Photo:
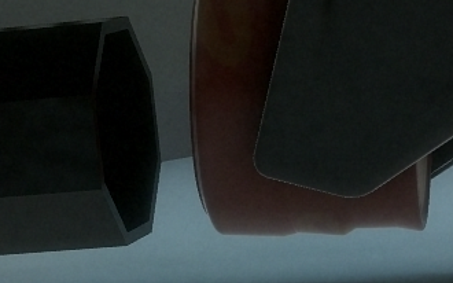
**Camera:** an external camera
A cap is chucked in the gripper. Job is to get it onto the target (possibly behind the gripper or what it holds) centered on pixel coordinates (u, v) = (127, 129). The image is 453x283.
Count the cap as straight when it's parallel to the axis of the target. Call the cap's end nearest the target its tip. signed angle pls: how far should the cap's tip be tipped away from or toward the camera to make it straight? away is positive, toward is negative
+6.6°

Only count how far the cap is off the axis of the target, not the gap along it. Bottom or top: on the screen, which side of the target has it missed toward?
top

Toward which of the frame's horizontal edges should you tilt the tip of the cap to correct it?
Toward the bottom edge

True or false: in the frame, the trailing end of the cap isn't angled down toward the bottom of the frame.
False

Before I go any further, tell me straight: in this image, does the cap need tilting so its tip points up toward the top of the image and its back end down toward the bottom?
No

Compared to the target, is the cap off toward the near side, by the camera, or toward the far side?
Toward the far side, 1.7 mm.

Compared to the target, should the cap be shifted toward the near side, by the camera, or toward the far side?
Toward the near side, 1.7 mm.
